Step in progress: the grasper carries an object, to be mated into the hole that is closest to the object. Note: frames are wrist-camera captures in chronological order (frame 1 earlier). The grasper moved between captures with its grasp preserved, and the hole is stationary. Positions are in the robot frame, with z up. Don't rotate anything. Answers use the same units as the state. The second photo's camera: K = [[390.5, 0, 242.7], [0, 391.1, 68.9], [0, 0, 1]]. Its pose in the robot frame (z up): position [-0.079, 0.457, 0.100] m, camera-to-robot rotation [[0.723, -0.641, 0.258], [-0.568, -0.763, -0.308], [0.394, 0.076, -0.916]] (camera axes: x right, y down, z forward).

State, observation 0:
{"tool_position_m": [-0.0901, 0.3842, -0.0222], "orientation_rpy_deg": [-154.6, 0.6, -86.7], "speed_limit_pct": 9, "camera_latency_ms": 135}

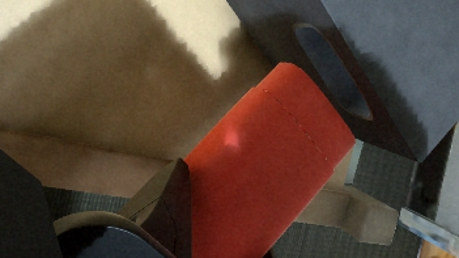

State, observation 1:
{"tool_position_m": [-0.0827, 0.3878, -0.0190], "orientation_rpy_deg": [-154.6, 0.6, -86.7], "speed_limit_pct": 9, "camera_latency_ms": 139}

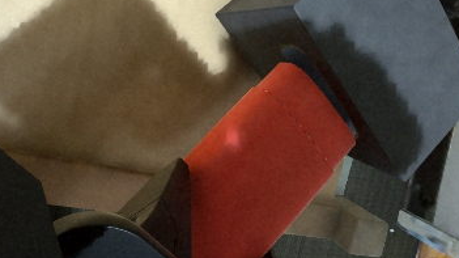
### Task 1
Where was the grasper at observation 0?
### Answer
[-0.0901, 0.3842, -0.0222]
